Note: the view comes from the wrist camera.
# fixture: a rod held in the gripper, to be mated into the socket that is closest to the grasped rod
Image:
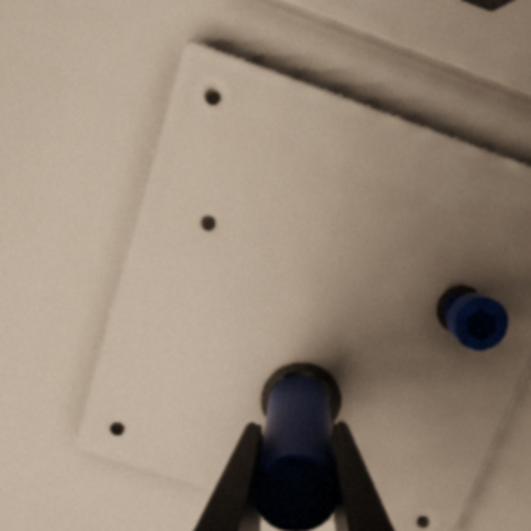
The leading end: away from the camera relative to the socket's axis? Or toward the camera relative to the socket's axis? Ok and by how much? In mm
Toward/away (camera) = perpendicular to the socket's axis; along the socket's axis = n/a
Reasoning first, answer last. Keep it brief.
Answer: Leading end at [299, 402], socket at [301, 401]
Gap along the axis ≈ 1.3 mm
Pushed straight in, it lands at [299, 400]
Its miss has a component of 0.2 px toward the camera
Scale that way ≈ 3.48 px/mm
Offset = 0.2 / 3.48 = 0.1 mm
Answer: 0.1 mm toward
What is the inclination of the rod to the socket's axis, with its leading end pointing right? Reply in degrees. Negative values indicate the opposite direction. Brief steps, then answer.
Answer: Leading end at [299, 402]
30 mm back along its center line: [297, 450]
If it were straight, that would be at [298, 448]
The difference has a component of 1.2 px left
At about 4.56 px/mm, that's 1.2 / 4.56 = 0.3 mm
Its back end leans asin(0.3 / 30) = 1° that way, so its leading end points right
Answer: 1
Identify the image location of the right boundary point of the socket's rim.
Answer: [332, 401]
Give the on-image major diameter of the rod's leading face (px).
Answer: 60
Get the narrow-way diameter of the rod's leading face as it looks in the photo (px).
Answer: 56
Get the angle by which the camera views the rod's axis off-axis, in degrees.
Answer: 20
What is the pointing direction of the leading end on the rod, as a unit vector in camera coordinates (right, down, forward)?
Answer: [-0.01, -0.23, 0.97]
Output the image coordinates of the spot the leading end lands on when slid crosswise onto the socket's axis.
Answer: [301, 402]
